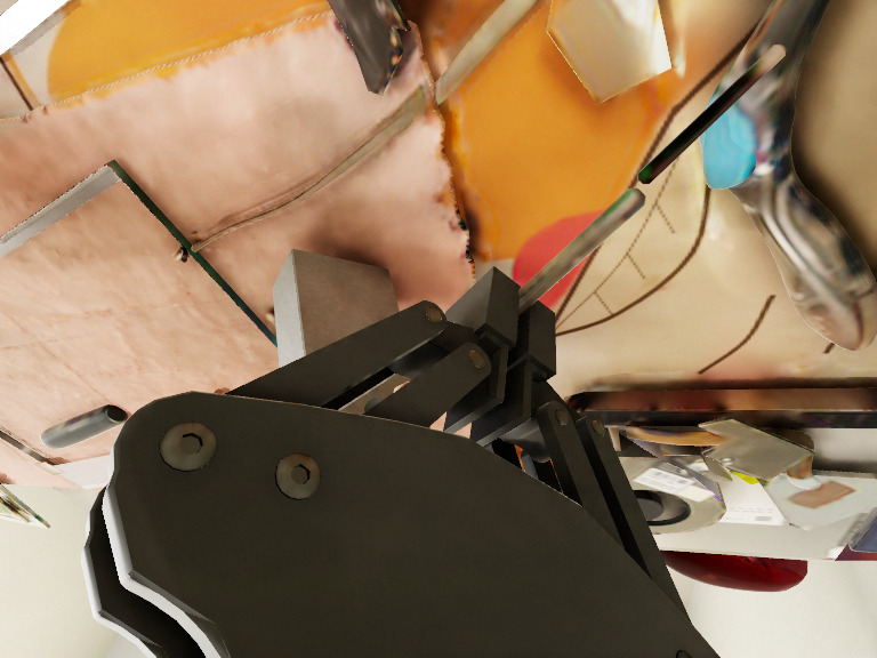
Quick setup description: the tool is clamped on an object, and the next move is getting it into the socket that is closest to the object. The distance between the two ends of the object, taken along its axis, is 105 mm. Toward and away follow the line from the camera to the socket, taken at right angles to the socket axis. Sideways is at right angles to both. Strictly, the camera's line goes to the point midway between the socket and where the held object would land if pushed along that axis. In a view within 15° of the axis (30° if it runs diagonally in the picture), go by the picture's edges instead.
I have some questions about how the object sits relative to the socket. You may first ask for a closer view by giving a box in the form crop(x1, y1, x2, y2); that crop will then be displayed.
crop(310, 370, 440, 500)
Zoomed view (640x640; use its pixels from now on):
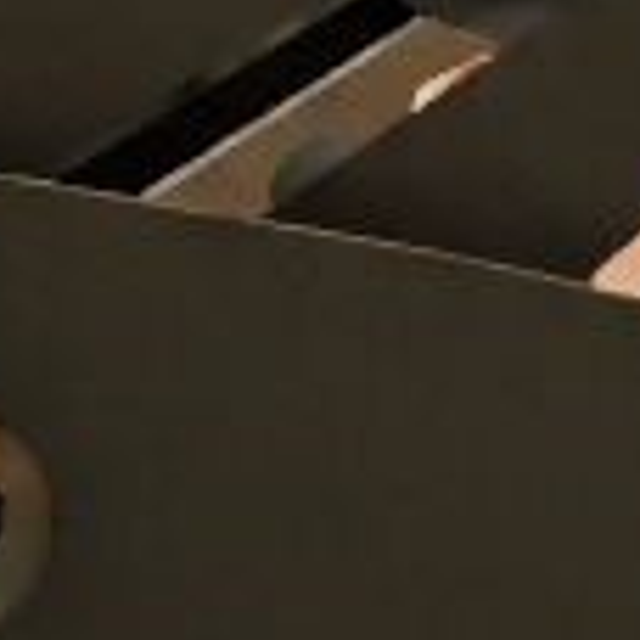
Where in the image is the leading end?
(469, 155)
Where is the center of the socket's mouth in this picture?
(345, 207)
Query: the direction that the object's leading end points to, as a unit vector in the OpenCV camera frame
[-0.59, 0.60, 0.54]
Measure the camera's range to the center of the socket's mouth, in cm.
14.7 cm
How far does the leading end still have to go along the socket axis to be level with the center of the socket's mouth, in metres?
0.0207 m
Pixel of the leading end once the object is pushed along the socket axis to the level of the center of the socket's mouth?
(309, 305)
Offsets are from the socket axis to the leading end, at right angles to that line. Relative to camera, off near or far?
Near
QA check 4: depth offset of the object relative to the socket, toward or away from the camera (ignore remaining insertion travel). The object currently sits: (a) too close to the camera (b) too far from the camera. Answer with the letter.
a
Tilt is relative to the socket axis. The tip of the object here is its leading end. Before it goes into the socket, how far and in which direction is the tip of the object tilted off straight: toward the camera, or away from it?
7° toward the camera
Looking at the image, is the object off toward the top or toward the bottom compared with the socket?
It's off toward the bottom of the image.
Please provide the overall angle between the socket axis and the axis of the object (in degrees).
7
